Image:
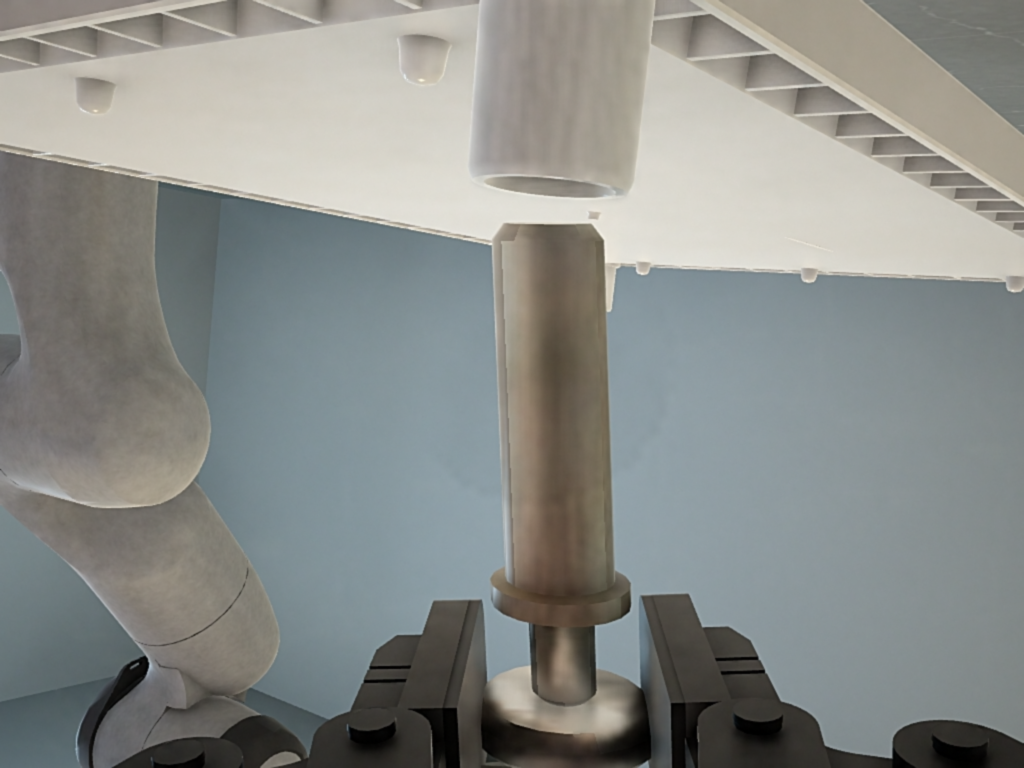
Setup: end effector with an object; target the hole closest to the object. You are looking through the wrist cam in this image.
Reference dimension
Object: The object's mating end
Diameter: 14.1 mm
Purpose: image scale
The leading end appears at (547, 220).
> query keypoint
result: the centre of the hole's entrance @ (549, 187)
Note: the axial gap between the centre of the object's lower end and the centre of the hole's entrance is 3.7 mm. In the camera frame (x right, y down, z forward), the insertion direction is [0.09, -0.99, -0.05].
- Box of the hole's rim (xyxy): [487, 176, 612, 197]
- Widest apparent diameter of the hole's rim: 125 px
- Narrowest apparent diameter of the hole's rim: 17 px
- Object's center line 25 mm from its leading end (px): (547, 417)
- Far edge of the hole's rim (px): (548, 195)
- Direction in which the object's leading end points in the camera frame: [-0.01, -0.97, -0.24]
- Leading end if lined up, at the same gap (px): (546, 218)
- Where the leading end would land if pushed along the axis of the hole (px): (549, 189)
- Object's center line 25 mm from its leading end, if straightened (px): (528, 423)
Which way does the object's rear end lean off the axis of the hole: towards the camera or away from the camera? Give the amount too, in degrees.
11.5 degrees away
